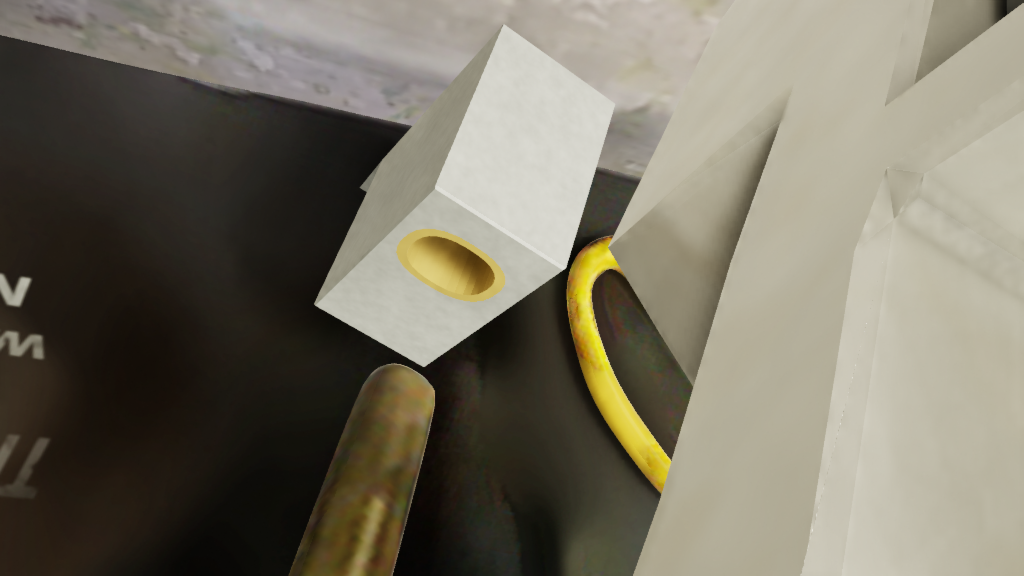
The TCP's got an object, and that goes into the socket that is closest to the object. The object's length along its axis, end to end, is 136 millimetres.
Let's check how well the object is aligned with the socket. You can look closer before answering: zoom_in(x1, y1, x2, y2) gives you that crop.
zoom_in(200, 96, 680, 576)
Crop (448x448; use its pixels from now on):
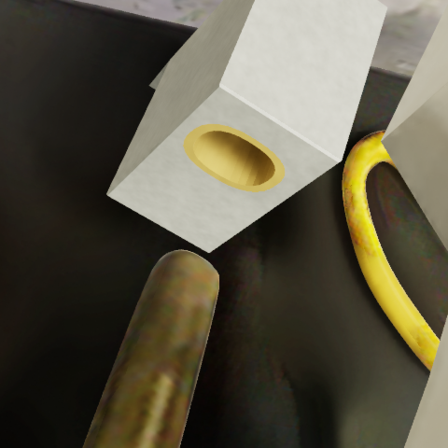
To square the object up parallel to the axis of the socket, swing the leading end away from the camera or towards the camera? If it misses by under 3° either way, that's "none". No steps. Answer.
towards
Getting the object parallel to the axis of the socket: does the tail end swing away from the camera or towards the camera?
away
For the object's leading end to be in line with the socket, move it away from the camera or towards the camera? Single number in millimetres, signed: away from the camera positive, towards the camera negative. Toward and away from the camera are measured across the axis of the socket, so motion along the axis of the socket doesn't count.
2
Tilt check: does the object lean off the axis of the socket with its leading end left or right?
left
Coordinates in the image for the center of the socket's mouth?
(233, 159)
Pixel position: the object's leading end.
(189, 267)
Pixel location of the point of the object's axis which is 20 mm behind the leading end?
(161, 355)
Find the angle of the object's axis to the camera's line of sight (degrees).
48
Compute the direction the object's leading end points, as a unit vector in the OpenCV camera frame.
[0.15, -0.64, 0.75]
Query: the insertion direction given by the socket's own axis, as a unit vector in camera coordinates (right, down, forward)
[0.26, -0.78, 0.57]
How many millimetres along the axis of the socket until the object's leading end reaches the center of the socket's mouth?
27 mm
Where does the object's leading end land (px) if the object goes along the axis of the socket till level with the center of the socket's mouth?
(233, 153)
